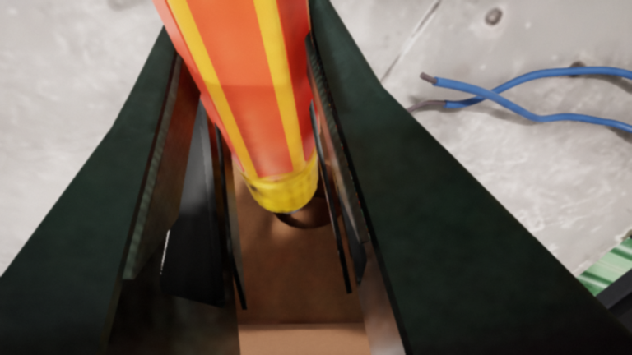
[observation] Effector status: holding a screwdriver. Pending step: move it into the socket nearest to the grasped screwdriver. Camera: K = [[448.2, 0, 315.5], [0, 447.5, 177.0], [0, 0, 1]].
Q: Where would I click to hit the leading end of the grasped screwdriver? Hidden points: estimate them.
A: (289, 200)
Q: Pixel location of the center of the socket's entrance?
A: (308, 193)
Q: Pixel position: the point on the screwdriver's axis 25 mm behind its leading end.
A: (279, 164)
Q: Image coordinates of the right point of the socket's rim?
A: (349, 188)
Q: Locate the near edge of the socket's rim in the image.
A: (314, 228)
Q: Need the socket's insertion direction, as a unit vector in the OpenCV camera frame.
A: [0.04, 0.60, 0.80]
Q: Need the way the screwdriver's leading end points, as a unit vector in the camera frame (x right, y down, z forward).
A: [0.07, 0.44, 0.89]
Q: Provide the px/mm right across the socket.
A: 3.0
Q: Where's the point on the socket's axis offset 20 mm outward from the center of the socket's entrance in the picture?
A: (305, 155)
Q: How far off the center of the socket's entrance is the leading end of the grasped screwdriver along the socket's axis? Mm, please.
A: 1.2 mm
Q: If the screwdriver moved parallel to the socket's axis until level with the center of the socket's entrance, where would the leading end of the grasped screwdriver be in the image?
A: (290, 202)
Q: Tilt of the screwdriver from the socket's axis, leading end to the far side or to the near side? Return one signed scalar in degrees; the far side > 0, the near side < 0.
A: 10
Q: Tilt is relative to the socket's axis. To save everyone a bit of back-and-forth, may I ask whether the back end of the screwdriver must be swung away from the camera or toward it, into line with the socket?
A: Away
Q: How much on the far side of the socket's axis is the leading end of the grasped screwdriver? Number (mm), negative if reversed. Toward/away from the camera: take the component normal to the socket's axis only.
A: -2.5
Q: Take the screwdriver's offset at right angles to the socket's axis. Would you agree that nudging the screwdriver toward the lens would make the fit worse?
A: Yes
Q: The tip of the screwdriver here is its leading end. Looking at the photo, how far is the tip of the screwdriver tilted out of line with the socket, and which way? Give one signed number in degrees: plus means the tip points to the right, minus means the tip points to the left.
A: 3°
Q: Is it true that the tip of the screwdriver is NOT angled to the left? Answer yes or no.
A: yes
